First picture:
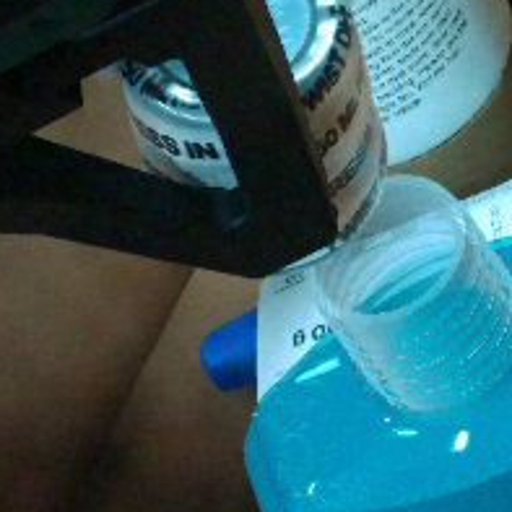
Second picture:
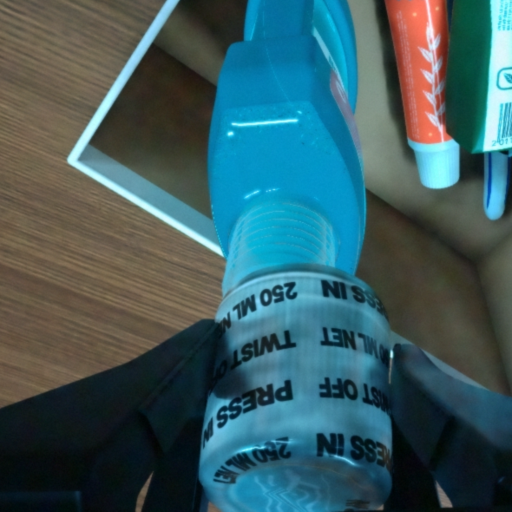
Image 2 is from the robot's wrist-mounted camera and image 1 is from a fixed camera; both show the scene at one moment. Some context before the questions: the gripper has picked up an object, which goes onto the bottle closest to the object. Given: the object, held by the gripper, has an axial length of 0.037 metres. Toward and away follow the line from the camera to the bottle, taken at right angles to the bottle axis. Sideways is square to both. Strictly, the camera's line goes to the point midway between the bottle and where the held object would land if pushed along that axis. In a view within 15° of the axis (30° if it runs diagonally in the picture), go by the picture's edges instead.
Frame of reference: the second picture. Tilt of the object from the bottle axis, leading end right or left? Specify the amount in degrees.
left, 1°

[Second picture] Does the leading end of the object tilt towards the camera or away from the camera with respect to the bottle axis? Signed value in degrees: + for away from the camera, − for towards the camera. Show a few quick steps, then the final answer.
If it were straight, the object would be seen about 40° from end-on
It's seen about 53° from end-on
Its tail end leans 53 - 40 = 13° away from the camera, so its leading end points towards the camera
So: -13

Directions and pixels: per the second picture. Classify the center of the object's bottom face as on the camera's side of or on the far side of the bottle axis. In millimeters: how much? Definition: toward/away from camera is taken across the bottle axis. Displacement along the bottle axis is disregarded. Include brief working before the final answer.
The second picture: leading end at [302, 312], bottle at [277, 307]
The first picture: leading end at [272, 187], bottle at [384, 248]
Let g be the gap along the axis, d the offset away from the second picture's camera, and s the offset to the right in the second picture
s ≈ 5.3 mm
In the second picture it looks 0.4 mm out along the axis: 0.64 g + 0.77 d - 0.02 s = 0.4
In the first picture it looks 15.4 mm out along the axis: 0.62 g - 0.3 d + 0.73 s = 15.4
Solving: g = 13.5 mm, d = -10.6 mm
So: camera's side, 10.6 mm
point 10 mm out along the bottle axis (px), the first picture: [357, 210]
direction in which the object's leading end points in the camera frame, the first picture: [0.12, 0.58, 0.81]
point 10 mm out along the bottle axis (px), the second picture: [273, 338]
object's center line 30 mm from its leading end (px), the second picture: [296, 458]
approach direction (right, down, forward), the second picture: [0.03, -0.56, 0.83]
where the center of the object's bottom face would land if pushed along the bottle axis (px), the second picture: [305, 269]
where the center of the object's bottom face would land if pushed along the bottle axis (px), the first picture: [308, 238]
